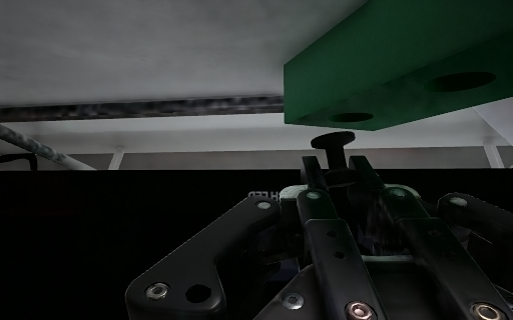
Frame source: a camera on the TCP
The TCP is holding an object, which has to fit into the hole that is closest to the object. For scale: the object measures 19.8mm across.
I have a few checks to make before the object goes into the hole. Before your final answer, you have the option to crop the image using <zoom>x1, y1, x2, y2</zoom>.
<zoom>240, 70, 400, 230</zoom>
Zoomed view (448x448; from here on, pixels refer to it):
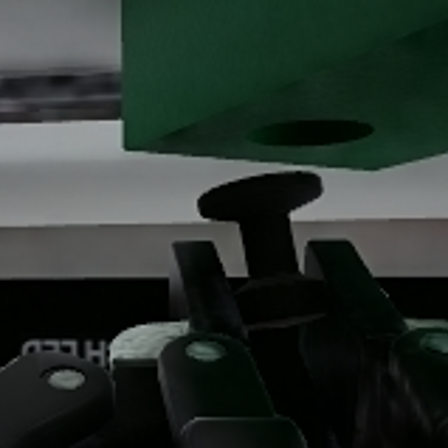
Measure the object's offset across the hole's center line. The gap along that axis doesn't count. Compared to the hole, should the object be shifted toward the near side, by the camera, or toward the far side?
Toward the far side, 4.8 mm.
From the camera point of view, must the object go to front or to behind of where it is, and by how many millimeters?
To behind, 4.8 mm
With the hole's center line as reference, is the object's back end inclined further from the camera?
No
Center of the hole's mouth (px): [308, 134]
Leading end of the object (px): [257, 187]
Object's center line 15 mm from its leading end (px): [274, 277]
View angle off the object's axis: 78.6 degrees
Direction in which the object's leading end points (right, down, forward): [-0.14, -0.97, 0.17]
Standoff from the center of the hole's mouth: 9.3 mm
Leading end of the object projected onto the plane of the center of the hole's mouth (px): [256, 130]
